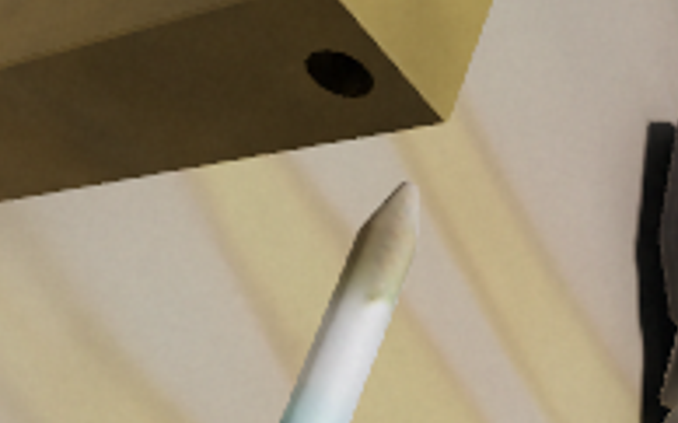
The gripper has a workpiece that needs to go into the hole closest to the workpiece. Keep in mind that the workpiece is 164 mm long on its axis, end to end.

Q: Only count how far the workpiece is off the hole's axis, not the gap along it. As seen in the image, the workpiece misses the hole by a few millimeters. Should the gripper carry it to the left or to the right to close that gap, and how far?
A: To the left, 10 mm
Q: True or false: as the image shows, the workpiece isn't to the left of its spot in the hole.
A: True
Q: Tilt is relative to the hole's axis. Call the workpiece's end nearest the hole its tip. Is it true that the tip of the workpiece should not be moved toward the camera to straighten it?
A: Yes
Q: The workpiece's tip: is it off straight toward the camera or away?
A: Toward, by 3°.
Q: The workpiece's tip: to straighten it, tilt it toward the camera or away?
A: Away, by 3°.
